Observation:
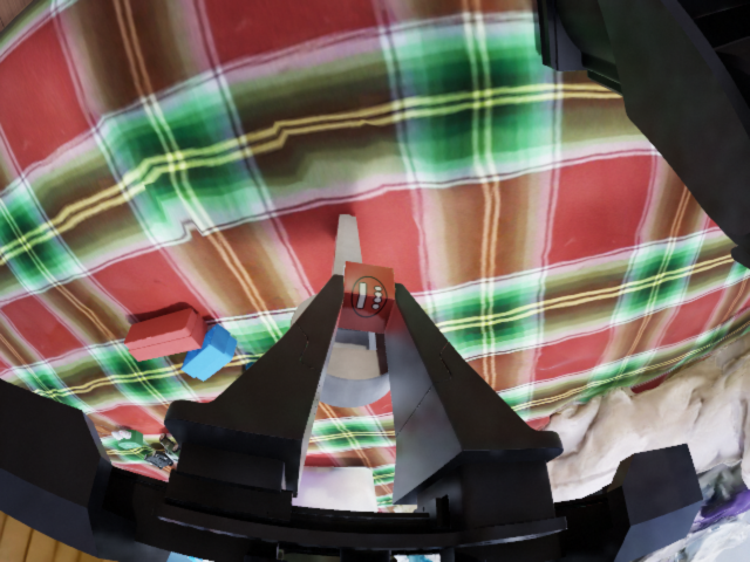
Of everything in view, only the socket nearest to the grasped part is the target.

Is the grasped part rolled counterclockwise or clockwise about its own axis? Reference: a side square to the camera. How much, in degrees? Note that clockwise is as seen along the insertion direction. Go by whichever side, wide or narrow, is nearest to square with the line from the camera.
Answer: counterclockwise, 9°

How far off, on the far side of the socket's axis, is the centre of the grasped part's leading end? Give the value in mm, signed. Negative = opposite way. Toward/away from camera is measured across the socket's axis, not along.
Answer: +4

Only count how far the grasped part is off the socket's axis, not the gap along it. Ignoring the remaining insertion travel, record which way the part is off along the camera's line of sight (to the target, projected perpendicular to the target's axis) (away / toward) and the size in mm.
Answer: Away, 4 mm

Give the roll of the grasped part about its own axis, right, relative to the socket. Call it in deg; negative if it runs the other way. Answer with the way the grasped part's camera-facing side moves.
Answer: -3

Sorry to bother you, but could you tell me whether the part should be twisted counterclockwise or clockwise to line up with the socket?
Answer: Counterclockwise
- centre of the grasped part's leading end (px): x=360, y=314
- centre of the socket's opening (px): x=350, y=329
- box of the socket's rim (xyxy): [325, 310, 376, 350]
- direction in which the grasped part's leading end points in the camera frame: [-0.20, 0.75, 0.63]
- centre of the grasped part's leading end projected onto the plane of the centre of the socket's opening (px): x=358, y=323
